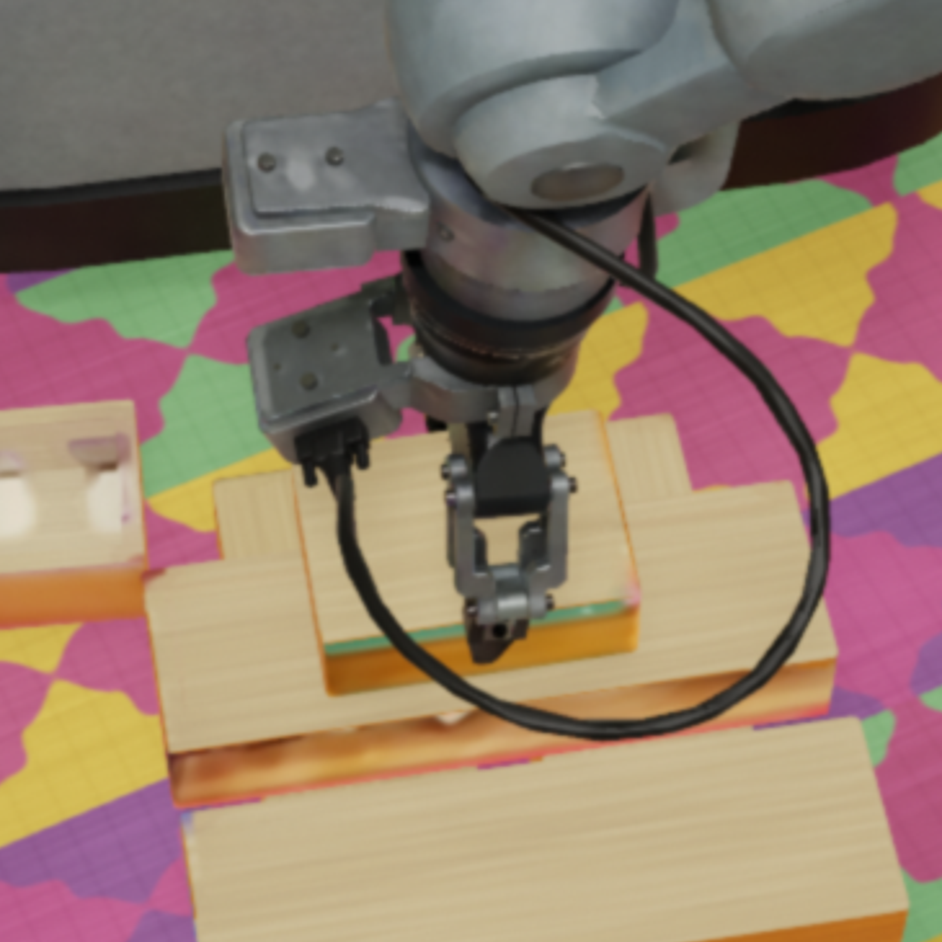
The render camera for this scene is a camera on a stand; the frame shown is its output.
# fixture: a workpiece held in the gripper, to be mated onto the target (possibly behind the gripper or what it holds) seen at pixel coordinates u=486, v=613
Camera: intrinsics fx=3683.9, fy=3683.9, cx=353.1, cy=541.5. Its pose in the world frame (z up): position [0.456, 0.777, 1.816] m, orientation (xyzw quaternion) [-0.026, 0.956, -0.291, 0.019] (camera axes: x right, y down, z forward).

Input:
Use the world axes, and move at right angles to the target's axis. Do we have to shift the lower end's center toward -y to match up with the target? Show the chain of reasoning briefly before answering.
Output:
Move to the right ≈ 7.7 mm, along [-1.00, -0.03, 0.00]
Move away from the viewer ≈ -9.7 mm, along [0.03, -1.00, 0.00]
y: 7.7 × -0.03 + -9.7 × -1.0 = 9.5 mm
So: no
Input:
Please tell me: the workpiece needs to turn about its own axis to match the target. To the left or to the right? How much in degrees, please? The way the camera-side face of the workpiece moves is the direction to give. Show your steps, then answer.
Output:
Across its lower end, its midline runs from [310, 603] to [618, 557]
Matched to the target, that would run from [310, 604] to [618, 556]
So it's rolled about 0°
So: 0 degrees
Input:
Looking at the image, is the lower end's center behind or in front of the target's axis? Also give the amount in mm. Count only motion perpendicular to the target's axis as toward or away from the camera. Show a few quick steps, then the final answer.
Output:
Lower end at [464, 580], target at [486, 613]
Gap along the axis ≈ 6.2 mm
Pushed straight on, it lands at [464, 590]
Its miss has a component of 22.9 px away from the viewer
Scale that way ≈ 2.36 px/mm
Offset = 22.9 / 2.36 = 9.7 mm
So: 9.7 mm behind
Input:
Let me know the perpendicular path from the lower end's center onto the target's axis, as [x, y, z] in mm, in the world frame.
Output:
[-8.0, 9.4, 0.0]
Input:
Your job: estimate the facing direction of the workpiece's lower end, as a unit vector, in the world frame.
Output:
[-0.01, -0.06, -1.00]
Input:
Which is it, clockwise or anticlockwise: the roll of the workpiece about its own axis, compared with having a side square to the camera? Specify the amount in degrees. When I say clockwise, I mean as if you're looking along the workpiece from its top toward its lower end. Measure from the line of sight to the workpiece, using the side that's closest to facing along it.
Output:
9 degrees anticlockwise
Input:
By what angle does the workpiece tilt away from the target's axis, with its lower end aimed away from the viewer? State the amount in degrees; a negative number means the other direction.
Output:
3
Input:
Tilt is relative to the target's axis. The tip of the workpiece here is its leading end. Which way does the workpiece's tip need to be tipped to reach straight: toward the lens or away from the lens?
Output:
Toward the lens, by 3°.
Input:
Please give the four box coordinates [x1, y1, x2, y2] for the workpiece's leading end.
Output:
[294, 465, 639, 699]
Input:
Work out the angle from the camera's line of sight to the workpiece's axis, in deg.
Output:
30
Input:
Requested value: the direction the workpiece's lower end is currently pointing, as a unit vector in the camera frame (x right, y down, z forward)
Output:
[0.04, 0.51, 0.86]
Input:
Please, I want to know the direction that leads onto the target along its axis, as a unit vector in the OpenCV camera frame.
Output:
[0.02, 0.56, 0.83]
